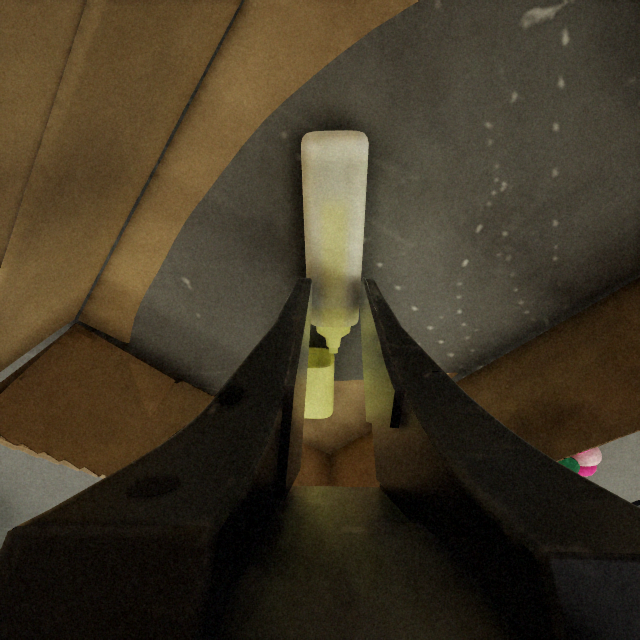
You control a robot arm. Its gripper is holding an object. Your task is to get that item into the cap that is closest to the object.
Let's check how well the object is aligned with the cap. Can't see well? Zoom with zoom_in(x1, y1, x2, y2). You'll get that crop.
zoom_in(260, 250, 390, 380)
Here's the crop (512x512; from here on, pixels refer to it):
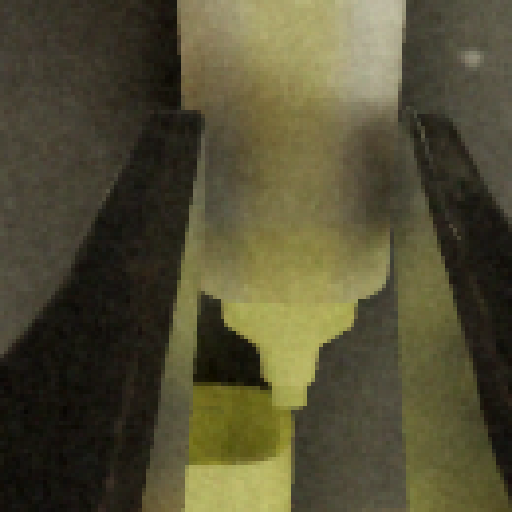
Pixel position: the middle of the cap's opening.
(203, 422)
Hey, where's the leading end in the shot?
(288, 404)
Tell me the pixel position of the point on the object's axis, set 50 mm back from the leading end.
(290, 65)
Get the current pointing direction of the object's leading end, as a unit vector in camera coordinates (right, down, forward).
[0.02, 0.79, 0.61]
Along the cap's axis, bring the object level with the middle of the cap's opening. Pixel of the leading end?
(288, 414)
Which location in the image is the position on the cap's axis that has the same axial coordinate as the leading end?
(202, 412)
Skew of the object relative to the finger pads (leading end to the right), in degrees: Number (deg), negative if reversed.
1
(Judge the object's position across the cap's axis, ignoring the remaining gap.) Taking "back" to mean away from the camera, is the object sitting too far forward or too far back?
too far back
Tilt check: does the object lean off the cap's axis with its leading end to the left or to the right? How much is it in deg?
0 degrees
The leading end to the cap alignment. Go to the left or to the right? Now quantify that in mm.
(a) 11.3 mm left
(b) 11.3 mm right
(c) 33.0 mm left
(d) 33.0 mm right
a
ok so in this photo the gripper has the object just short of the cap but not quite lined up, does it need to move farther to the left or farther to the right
farther to the left
